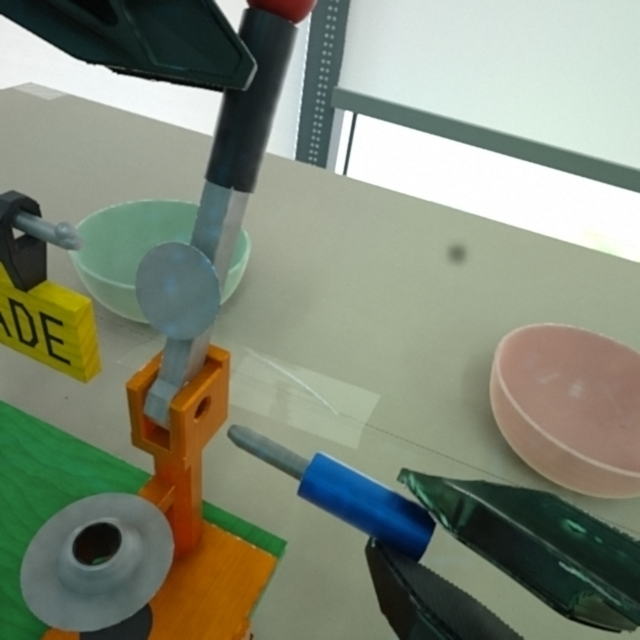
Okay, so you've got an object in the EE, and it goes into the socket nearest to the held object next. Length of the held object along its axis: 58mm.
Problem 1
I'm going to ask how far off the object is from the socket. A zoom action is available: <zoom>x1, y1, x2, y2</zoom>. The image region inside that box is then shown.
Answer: <zoom>180, 350, 390, 560</zoom>
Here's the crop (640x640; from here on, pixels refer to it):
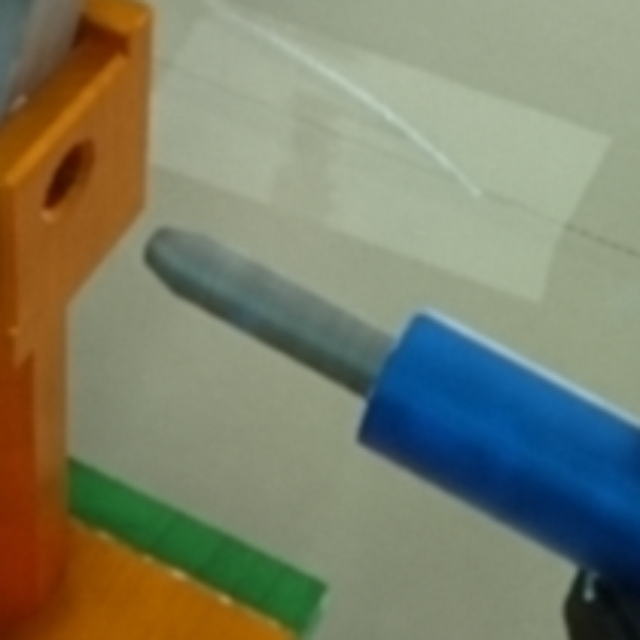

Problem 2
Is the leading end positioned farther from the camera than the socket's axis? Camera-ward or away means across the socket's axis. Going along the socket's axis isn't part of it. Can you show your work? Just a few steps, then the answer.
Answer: Leading end at (152, 243), socket at (68, 179)
Gap along the axis ≈ 9.0 mm
Pushed straight in, it lands at (66, 203)
Its miss has a component of 8.1 px farther from the camera
Scale that way ≈ 3.88 px/mm
Offset = 8.1 / 3.88 = 2.1 mm
=> yes

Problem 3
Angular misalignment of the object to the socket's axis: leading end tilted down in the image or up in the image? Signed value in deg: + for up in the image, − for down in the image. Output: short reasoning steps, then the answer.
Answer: Leading end at (152, 243)
30 mm back along its center line: (448, 404)
If it were straight, that would be at (457, 385)
The difference has a component of 20.9 px down in the image
At about 12.14 px/mm, that's 20.9 / 12.14 = 1.7 mm
Its rear end leans asin(1.7 / 30) = 3° that way, so its leading end points up in the image
=> 3

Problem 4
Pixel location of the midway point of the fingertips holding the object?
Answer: (626, 508)

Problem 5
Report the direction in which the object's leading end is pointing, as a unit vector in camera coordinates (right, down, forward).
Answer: [-0.88, -0.41, 0.24]

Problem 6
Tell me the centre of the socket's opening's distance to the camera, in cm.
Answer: 15.0 cm

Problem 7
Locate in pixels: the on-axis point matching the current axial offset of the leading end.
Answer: (156, 219)
